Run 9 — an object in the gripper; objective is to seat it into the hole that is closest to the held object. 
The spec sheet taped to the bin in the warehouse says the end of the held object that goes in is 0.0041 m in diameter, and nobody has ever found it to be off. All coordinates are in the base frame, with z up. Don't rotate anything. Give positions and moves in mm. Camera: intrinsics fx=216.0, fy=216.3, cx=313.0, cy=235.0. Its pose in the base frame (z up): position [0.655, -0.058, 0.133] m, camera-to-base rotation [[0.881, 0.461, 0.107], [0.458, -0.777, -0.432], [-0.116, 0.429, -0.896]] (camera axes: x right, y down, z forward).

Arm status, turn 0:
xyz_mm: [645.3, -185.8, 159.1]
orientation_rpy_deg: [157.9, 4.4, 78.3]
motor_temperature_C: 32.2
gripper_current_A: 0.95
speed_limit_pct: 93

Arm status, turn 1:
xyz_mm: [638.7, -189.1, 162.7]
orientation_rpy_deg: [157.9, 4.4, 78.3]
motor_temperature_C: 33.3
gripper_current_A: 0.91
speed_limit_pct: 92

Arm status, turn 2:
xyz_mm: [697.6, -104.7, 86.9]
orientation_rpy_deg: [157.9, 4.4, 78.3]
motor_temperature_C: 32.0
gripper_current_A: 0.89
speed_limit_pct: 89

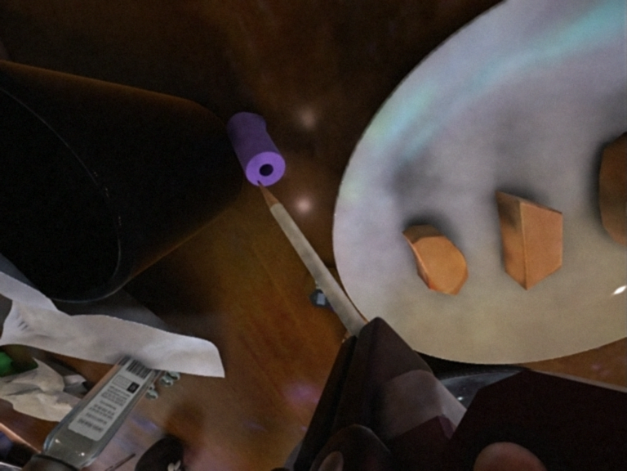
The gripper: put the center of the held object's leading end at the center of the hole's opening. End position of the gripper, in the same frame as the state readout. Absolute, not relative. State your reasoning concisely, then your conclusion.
Now at [697.6, -104.7, 86.9]
Move by [0.5, 5.1, -5.7]
x: 697.6 + 0.5 = 698.1
y: -104.7 + 5.1 = -99.6
z: 86.9 - 5.7 = 81.2
=> [698.1, -99.6, 81.2]
